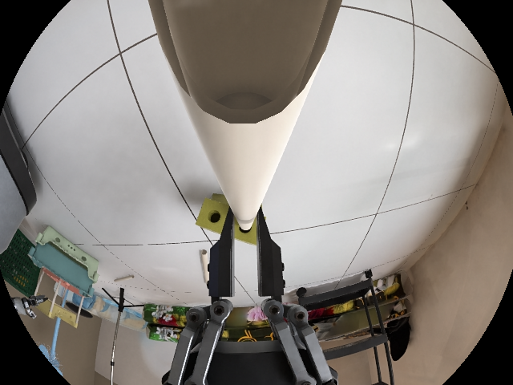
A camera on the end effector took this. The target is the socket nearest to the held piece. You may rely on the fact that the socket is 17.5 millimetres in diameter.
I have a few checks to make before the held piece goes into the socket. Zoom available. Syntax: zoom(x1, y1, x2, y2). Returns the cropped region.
zoom(190, 170, 290, 270)
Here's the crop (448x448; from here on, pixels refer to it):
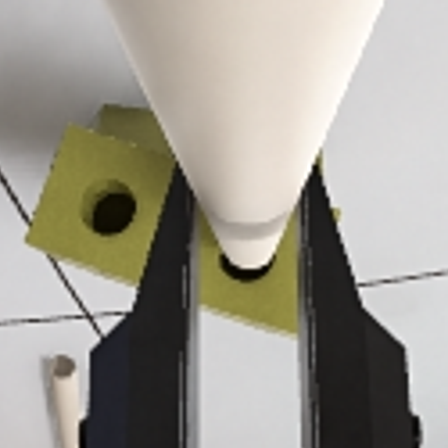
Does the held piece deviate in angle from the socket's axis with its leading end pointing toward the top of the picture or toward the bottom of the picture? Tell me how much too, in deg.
up, 4°
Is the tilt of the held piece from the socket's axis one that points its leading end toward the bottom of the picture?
no
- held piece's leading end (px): [249, 242]
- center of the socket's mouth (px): [246, 252]
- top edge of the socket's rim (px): [246, 223]
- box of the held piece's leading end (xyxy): [222, 216, 275, 268]
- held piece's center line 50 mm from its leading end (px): [248, 226]
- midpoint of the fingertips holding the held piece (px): [246, 134]
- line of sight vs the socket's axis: 8°
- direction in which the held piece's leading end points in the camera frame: [-0.06, 0.24, 0.97]
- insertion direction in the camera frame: [-0.06, 0.31, 0.95]
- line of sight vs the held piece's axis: 4°
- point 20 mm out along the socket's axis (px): [245, 243]
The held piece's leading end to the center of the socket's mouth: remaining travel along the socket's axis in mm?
Hard to tell when looking along the axis: about 0 to 22 mm. A look from the side would settle it.
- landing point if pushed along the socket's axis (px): [249, 243]
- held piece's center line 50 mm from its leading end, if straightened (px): [248, 212]
